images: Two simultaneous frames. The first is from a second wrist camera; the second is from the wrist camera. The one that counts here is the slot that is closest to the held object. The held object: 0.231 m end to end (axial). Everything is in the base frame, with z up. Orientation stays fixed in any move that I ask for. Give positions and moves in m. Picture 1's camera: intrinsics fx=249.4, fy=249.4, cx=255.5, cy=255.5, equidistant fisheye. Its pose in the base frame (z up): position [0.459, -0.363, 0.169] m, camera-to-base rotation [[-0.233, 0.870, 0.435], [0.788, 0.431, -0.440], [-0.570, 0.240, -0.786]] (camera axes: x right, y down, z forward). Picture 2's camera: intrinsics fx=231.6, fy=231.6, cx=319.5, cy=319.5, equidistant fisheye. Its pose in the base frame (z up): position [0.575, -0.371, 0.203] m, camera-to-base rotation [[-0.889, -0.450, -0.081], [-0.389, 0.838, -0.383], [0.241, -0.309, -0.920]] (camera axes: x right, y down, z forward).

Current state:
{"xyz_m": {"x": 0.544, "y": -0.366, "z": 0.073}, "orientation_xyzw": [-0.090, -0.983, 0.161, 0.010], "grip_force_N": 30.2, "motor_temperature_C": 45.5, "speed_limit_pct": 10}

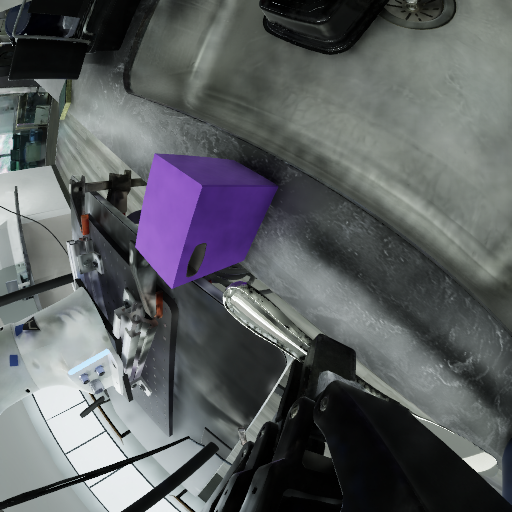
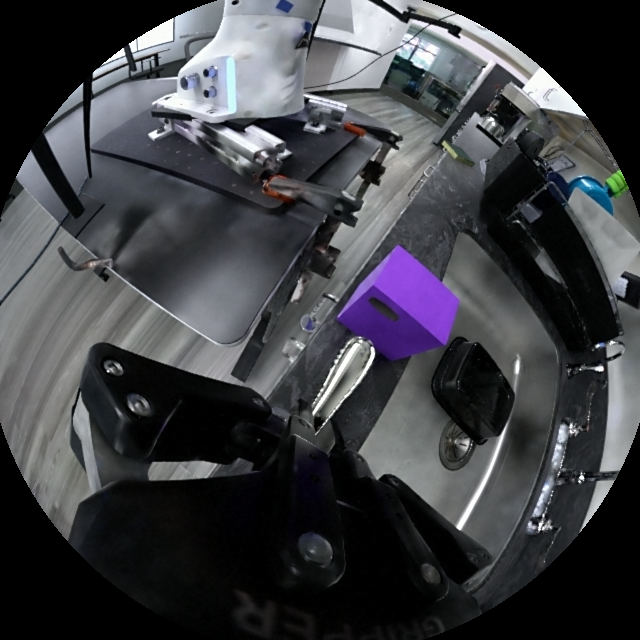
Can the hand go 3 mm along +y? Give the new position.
{"x": 0.544, "y": -0.363, "z": 0.073}

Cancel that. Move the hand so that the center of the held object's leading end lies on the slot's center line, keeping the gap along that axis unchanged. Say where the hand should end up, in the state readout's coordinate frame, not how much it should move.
{"x": 0.544, "y": -0.366, "z": 0.073}
